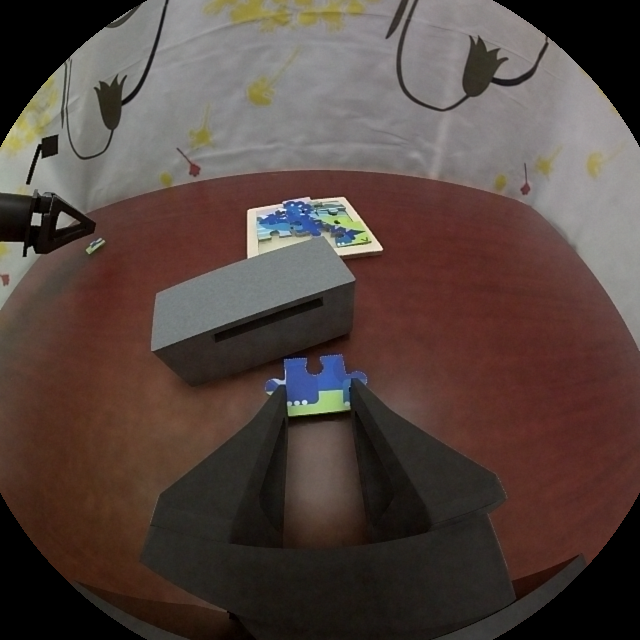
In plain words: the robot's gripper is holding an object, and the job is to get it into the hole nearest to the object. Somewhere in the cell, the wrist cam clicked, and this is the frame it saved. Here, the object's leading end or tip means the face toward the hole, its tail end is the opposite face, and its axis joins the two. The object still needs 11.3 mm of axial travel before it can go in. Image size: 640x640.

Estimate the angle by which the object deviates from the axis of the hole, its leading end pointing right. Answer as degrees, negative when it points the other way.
14
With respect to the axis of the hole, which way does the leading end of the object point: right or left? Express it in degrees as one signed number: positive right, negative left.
14
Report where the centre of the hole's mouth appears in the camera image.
(267, 320)
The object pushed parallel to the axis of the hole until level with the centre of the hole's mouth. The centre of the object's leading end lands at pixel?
(305, 341)
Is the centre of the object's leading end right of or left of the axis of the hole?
right
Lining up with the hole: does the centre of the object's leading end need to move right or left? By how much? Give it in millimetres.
left, 14 mm
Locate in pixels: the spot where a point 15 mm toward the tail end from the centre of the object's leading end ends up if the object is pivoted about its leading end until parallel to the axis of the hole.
(324, 383)
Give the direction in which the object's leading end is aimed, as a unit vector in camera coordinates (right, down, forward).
[-0.13, -0.79, 0.60]
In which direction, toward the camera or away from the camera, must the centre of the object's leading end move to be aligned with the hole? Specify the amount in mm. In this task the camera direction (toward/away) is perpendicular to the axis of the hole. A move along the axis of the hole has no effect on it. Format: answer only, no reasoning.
toward, 27 mm
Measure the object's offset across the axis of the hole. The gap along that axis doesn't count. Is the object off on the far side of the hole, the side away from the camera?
Yes
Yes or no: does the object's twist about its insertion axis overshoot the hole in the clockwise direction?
Yes
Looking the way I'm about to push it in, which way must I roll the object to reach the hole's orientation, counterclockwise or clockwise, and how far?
Counterclockwise, 6°.
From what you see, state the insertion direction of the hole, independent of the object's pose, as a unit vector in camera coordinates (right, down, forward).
[-0.36, -0.73, 0.58]
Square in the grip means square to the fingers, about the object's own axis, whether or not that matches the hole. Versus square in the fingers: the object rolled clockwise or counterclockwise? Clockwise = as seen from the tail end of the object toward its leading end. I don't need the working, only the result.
clockwise
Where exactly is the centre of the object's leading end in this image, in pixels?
(313, 358)
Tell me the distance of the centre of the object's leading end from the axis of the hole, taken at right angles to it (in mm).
30 mm
